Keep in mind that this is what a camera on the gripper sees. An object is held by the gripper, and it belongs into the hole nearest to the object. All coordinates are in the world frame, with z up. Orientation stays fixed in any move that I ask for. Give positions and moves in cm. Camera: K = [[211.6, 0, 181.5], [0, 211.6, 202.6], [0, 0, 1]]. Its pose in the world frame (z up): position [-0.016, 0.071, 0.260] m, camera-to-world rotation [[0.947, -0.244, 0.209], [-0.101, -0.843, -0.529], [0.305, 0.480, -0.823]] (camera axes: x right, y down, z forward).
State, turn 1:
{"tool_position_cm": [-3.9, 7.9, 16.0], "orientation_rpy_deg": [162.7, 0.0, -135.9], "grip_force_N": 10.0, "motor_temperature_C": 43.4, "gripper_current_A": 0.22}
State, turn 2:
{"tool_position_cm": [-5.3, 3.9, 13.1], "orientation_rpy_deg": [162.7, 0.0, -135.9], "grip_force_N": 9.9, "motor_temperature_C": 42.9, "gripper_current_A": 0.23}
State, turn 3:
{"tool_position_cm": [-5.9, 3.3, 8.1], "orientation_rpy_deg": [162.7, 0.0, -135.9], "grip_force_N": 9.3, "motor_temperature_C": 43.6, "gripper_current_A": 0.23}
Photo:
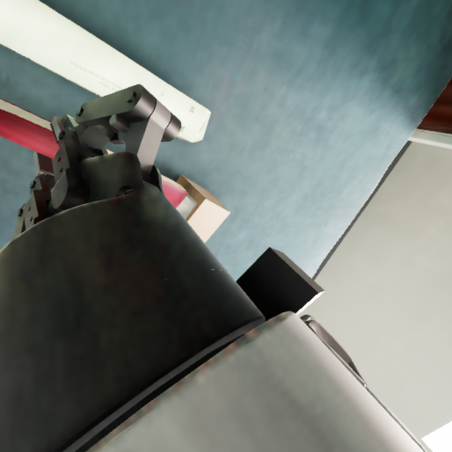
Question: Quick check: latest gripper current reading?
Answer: 0.23 A
